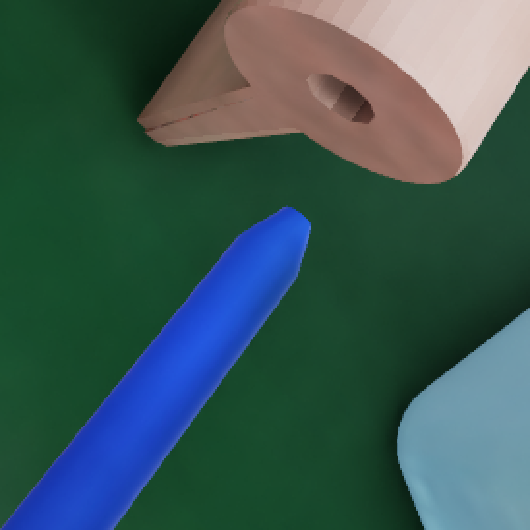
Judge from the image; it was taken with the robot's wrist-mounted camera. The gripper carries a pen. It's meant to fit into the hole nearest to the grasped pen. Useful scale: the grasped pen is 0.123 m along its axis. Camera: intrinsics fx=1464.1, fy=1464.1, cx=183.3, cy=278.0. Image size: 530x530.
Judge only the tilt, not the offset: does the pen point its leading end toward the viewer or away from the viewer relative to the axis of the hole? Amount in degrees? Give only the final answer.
1 deg away

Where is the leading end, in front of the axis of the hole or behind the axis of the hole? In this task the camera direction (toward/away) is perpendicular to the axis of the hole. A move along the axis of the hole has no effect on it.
in front

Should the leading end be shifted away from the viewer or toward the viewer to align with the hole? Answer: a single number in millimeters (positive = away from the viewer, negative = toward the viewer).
3.1

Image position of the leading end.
(297,217)

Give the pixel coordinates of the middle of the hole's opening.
(340,98)

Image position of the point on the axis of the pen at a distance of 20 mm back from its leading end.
(165,388)

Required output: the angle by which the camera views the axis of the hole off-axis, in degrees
67

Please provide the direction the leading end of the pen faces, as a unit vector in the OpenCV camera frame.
[0.60, -0.76, 0.26]

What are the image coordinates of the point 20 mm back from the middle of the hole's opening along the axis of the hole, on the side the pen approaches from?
(228,266)

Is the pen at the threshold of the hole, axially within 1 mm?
no

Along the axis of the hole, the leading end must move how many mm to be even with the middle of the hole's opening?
13.5 mm

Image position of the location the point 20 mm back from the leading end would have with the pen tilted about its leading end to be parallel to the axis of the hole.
(178,398)

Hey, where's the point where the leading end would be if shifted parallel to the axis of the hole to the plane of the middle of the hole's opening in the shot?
(372,103)
